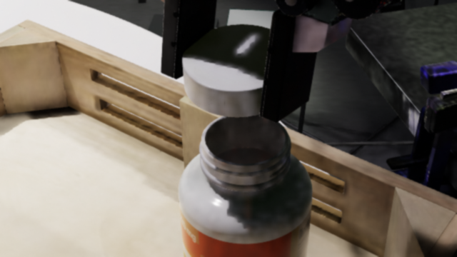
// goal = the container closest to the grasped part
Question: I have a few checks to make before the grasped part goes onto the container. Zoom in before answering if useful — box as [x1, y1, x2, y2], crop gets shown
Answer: [120, 7, 370, 257]
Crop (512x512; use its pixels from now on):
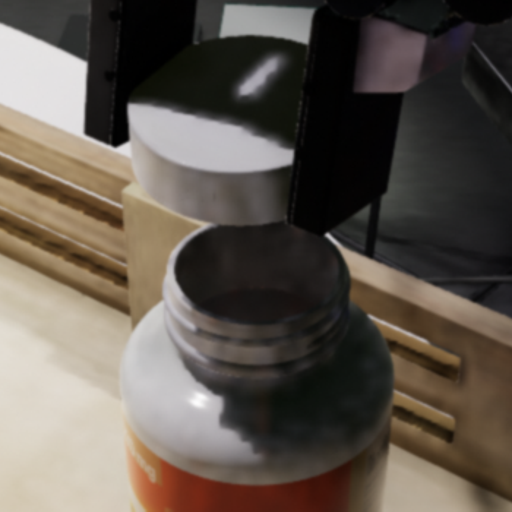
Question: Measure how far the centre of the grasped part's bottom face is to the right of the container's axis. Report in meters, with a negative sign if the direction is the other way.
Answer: -0.002
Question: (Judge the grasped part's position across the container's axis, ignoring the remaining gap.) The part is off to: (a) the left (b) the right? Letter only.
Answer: a
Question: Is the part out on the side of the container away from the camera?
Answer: No
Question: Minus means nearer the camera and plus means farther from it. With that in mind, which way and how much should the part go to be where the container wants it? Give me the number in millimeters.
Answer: +11 mm
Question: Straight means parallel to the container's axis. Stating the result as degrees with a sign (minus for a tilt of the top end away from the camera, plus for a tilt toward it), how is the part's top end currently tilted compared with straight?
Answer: +4°
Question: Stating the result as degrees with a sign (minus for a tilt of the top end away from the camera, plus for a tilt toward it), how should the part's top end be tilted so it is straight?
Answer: -4°
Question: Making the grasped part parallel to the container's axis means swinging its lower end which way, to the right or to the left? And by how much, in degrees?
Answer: 2° left
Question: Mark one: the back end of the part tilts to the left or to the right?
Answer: left
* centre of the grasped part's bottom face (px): (245, 151)
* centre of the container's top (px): (256, 266)
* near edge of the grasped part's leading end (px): (246, 226)
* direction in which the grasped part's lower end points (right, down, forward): [0.05, 0.74, 0.67]
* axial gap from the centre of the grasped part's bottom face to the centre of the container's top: 0.034 m
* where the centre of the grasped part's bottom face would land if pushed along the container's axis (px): (247, 302)
